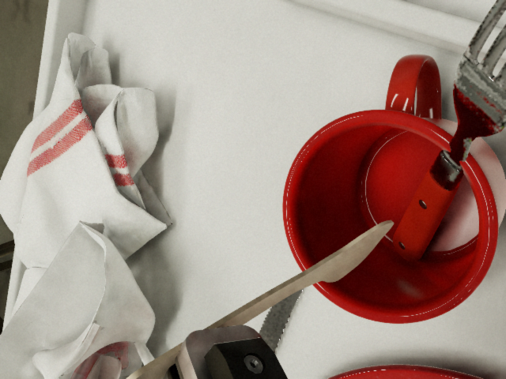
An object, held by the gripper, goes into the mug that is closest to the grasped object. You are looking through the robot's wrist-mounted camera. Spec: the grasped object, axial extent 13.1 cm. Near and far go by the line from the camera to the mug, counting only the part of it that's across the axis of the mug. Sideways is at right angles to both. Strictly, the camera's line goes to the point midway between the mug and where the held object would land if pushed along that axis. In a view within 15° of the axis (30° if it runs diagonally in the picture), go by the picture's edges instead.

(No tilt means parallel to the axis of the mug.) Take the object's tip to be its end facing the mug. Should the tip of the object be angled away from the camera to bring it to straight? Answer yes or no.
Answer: yes
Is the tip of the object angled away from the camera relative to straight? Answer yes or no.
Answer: no
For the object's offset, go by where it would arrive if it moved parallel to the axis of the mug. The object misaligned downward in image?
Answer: Yes
